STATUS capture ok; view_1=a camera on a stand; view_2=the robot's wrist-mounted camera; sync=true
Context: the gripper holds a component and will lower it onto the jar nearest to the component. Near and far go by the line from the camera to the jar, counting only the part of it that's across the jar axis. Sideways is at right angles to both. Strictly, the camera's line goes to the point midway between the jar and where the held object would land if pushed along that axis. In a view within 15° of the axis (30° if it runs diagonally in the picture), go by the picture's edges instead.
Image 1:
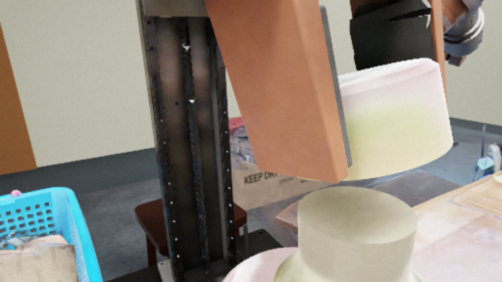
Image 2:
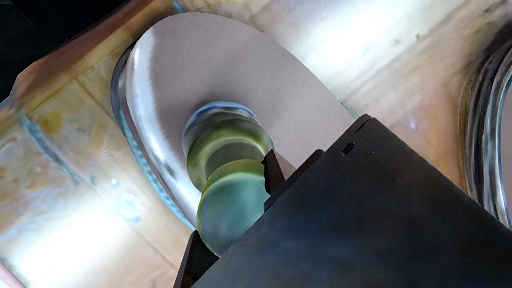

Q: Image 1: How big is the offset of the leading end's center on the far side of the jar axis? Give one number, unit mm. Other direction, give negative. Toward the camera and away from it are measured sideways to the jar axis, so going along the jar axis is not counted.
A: -1.8
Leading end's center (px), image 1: (360, 150)
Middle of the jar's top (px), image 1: (354, 210)
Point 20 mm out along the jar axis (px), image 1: (358, 154)
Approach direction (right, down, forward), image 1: [0.03, 0.96, 0.29]
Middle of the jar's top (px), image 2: (240, 181)
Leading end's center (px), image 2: (249, 203)
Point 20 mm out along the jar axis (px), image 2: (248, 198)
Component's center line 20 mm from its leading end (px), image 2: (247, 221)
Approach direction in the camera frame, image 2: [-0.22, -0.33, 0.92]
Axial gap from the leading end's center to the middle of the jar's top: 22.0 mm
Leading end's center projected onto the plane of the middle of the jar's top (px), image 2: (241, 184)
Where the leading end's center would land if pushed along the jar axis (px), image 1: (356, 212)
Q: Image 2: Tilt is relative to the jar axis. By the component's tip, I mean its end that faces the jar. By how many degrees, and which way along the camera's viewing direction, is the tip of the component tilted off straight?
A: 8° away from the camera
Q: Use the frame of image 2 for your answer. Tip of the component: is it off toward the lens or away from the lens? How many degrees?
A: Away from the lens, 8°
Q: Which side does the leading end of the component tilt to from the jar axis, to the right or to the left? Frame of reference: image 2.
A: Right
